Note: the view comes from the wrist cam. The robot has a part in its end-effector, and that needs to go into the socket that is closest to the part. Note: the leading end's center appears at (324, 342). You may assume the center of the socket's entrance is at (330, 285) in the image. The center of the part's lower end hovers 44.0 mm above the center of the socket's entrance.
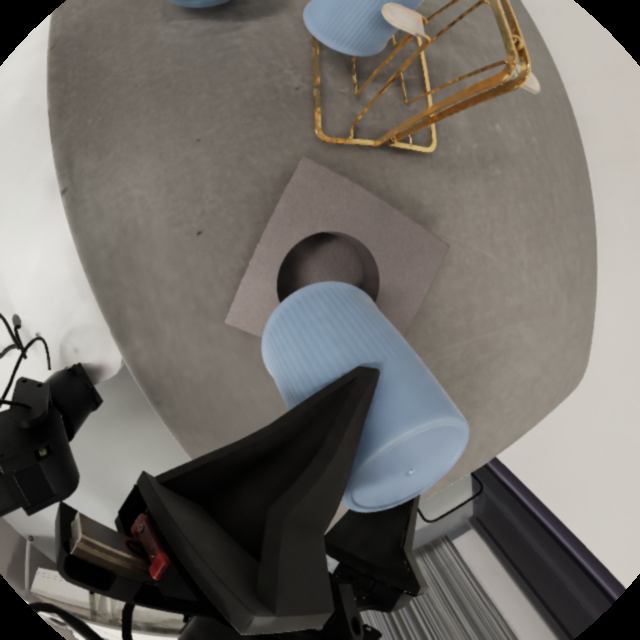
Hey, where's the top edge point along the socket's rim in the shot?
(330, 231)
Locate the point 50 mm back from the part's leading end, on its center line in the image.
(354, 386)
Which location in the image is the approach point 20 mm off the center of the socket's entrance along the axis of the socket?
(337, 289)
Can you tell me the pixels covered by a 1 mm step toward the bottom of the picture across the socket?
1.2
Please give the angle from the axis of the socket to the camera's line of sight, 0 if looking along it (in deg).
18°
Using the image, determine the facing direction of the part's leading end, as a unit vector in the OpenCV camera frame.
[-0.29, -0.40, 0.87]
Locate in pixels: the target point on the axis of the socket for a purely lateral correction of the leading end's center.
(348, 296)
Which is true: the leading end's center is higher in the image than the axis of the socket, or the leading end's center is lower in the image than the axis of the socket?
lower
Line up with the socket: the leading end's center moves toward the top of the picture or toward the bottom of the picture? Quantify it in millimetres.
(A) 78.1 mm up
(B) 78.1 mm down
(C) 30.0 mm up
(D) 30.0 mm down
C
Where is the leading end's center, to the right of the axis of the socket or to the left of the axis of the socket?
left
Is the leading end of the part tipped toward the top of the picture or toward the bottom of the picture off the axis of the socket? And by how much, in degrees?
up, 7°
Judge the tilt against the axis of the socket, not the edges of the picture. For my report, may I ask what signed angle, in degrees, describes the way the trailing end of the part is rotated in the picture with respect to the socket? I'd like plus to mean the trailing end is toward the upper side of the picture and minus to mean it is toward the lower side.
-7°
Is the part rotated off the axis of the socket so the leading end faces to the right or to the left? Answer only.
left
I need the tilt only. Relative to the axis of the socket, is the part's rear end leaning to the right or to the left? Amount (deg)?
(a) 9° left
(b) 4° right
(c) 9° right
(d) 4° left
b
